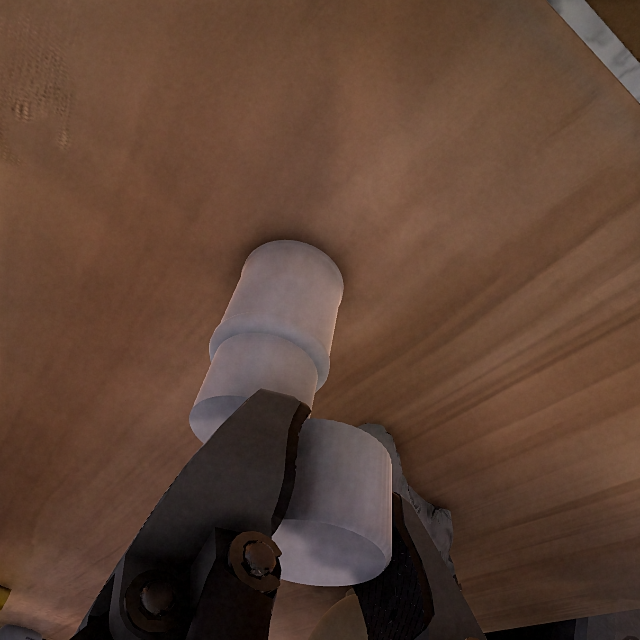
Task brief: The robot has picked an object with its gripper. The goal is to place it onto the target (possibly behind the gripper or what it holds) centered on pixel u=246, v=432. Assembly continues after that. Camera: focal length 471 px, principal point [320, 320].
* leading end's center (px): [321, 461]
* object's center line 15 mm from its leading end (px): [314, 517]
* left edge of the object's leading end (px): [252, 447]
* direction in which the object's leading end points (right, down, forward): [0.11, -0.66, 0.75]
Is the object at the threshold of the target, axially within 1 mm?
no
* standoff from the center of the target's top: 4.6 mm
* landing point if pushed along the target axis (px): [323, 446]
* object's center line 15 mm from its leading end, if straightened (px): [311, 517]
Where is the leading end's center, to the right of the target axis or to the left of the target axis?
right
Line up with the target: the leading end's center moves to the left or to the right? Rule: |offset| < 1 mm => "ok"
left
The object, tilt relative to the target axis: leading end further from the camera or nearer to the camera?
further
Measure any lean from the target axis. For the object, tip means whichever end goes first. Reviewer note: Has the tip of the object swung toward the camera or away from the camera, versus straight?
The tip has swung 2° away from the camera.
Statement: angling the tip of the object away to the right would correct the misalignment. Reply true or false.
true
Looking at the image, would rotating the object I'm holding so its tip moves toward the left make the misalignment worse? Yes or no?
Yes
